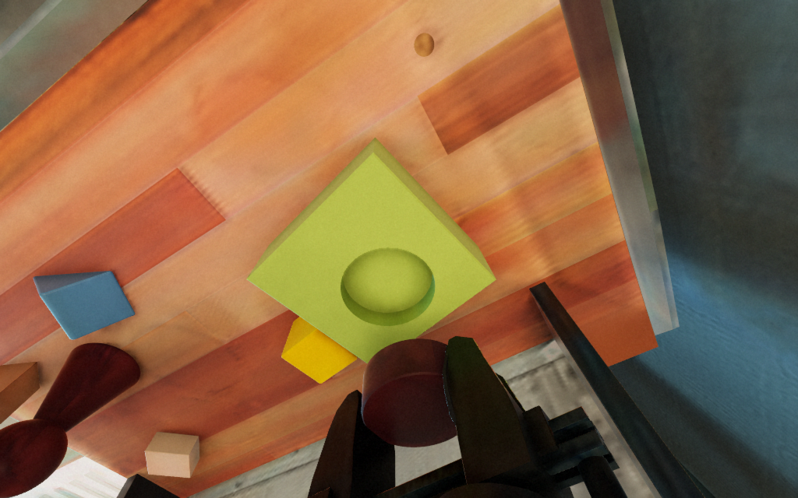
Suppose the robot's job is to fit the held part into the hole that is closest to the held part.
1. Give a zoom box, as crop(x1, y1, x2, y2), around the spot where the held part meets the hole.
crop(240, 190, 520, 470)
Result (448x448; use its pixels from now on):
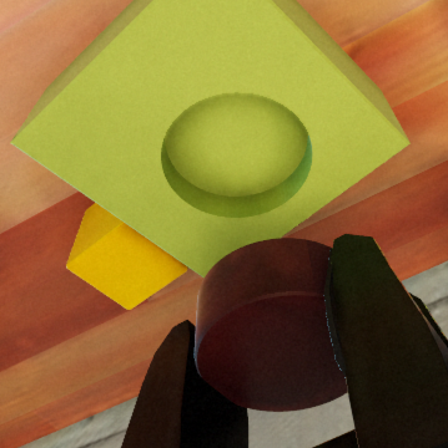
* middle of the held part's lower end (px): (280, 297)
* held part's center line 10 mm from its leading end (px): (284, 332)
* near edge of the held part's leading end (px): (277, 235)
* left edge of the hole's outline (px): (161, 164)
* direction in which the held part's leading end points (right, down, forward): [-0.05, -0.47, 0.88]
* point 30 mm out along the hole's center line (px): (239, 235)
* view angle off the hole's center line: 35°
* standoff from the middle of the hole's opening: 30.2 mm
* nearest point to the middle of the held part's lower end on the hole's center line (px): (239, 235)
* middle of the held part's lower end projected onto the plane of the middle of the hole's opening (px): (271, 215)
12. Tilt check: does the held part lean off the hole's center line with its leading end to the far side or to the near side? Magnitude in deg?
0°
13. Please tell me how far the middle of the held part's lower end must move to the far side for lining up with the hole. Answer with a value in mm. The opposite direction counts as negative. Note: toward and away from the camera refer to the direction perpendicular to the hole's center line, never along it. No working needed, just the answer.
-21.1
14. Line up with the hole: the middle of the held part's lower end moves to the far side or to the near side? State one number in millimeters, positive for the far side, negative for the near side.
-21.1
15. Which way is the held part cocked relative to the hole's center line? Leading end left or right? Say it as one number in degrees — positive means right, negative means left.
0
